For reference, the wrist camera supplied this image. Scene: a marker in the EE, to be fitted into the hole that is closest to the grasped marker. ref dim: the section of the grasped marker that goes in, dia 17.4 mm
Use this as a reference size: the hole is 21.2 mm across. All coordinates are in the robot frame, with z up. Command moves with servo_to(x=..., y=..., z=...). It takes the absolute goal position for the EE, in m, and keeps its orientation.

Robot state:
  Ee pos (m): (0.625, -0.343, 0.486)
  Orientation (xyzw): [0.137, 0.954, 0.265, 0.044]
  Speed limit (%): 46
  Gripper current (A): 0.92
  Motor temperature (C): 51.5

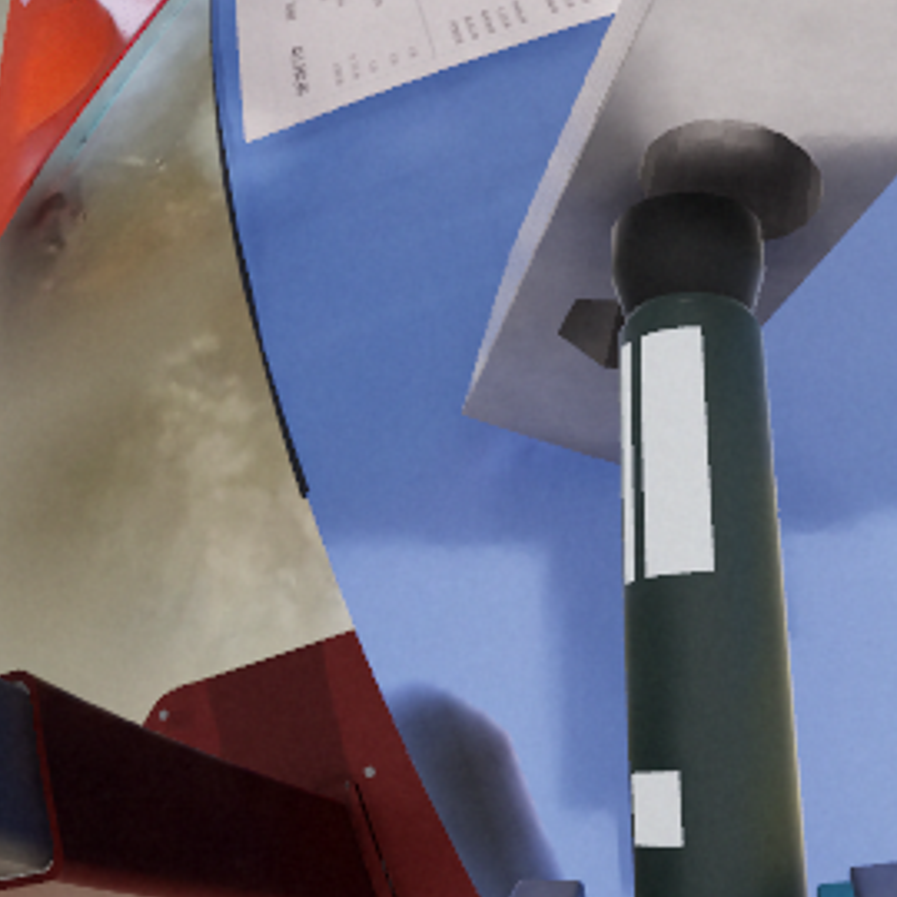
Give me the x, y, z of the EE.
(0.625, -0.343, 0.486)
